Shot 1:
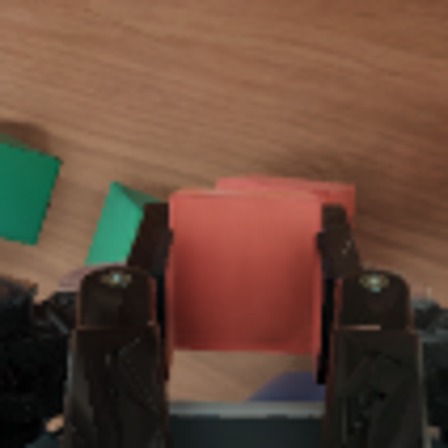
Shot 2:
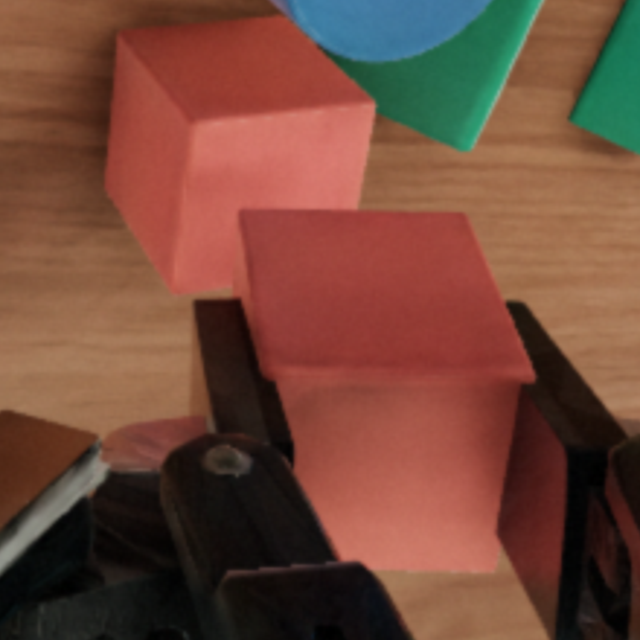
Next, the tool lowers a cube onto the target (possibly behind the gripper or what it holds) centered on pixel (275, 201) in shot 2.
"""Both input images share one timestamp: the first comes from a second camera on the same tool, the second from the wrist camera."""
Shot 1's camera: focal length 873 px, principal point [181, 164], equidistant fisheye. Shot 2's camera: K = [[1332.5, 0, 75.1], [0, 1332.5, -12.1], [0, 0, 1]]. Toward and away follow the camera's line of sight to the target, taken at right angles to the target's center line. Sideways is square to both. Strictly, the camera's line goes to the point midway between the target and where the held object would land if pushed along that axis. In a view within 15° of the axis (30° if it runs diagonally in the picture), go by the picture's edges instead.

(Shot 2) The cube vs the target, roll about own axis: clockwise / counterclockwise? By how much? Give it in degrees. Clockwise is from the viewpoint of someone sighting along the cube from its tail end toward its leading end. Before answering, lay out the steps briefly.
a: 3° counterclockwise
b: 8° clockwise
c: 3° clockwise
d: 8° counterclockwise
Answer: Across its leading end, its midline runs from [229, 300] to [452, 304]
Matched to the target, that would run from [230, 294] to [451, 309]
So it's rolled about 3° counterclockwise
So: a

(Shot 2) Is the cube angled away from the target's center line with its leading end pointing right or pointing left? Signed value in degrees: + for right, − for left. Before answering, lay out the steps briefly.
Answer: Leading end at [341, 302]
20 mm back along its center line: [368, 413]
If it were straight, that would be at [424, 406]
The difference has a component of 47.7 px left
At about 8.61 px/mm, that's 47.7 / 8.61 = 5.5 mm
Its tail end leans asin(5.5 / 20) = 16° that way, so its leading end points right
So: 16

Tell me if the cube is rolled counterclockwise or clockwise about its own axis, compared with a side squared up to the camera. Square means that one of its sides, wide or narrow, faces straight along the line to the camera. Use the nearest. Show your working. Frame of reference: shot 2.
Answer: Across its leading end, its midline runs from [229, 300] to [452, 304]
Square to the camera, that would run from [232, 325] to [452, 279]
So it's rolled about 16° clockwise
So: clockwise

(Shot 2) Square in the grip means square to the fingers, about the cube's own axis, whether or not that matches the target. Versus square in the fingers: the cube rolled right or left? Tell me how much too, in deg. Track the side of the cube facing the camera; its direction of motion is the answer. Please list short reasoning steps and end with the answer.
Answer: Across its leading end, its midline runs from [229, 300] to [452, 304]
Square in the fingers, that would run from [229, 301] to [452, 302]
So it's rolled about 1° right
So: right, 1°
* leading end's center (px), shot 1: [243, 256]
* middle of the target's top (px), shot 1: [267, 244]
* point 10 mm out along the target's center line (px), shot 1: [254, 249]
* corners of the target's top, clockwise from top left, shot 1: [216, 177], [331, 190], [318, 312], [206, 295]
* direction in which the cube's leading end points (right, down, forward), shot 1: [0.06, -0.03, 1.00]
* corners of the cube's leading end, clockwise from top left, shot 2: [236, 205], [468, 209], [438, 392], [223, 388]
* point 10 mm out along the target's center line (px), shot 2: [307, 240]
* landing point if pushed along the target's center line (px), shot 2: [263, 204]
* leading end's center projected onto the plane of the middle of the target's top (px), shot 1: [274, 244]
